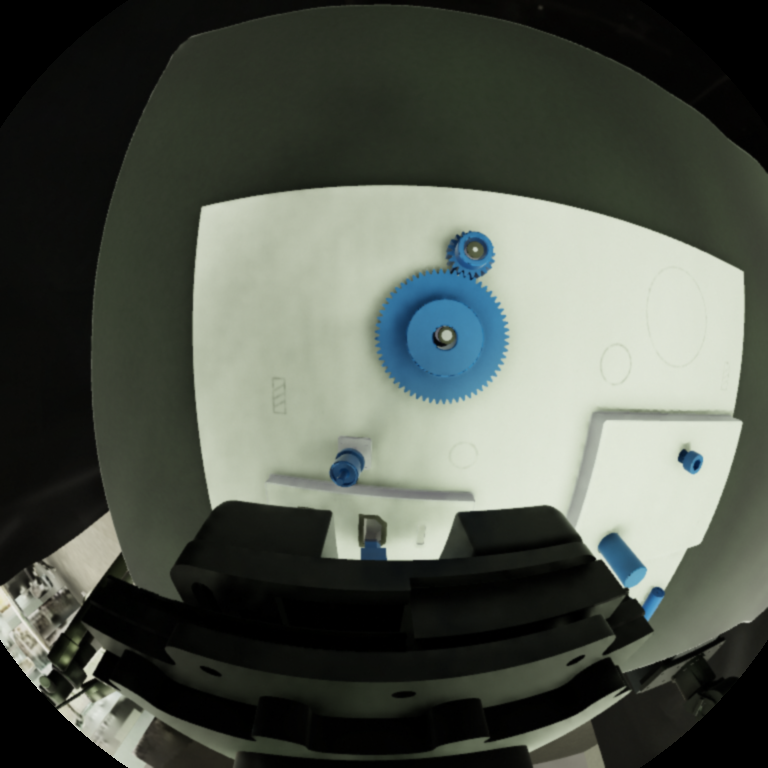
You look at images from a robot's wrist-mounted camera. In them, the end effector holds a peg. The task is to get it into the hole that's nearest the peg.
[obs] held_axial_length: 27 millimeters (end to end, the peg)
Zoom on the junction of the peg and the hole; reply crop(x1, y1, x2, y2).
crop(310, 490, 410, 590)
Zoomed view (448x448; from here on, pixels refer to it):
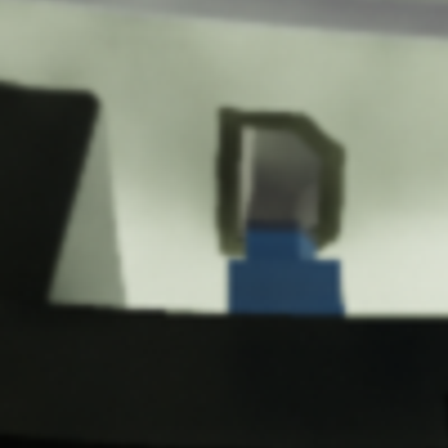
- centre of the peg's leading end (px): (280, 274)
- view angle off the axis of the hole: 37.7 degrees
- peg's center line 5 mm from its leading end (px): (280, 300)
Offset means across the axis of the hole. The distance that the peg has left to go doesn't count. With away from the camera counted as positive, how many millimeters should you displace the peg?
-2.8 mm
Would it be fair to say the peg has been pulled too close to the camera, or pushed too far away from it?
pushed
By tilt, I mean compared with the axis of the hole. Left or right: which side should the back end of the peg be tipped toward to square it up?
Left
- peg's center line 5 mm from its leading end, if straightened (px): (274, 301)
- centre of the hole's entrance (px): (279, 190)
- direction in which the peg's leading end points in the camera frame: [-0.04, -0.15, 0.99]
